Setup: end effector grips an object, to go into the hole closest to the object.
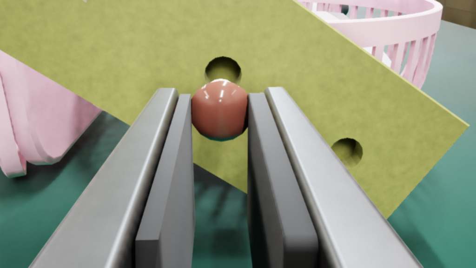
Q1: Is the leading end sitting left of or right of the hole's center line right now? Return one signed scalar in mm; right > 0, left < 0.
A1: -0.5

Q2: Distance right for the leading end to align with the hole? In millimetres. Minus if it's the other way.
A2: 0.5

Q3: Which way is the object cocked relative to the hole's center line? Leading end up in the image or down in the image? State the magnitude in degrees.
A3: Up, 6°

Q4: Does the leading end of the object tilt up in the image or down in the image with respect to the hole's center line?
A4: Up

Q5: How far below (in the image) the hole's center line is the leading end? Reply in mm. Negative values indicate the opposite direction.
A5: -2.7

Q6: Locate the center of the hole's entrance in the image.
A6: (223, 74)

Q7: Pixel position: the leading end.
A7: (220, 93)

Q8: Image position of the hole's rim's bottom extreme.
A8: (223, 93)

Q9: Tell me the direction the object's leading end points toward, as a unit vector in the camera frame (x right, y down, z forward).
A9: [-0.04, -0.45, 0.89]

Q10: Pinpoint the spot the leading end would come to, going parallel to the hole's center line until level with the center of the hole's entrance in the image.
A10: (220, 65)
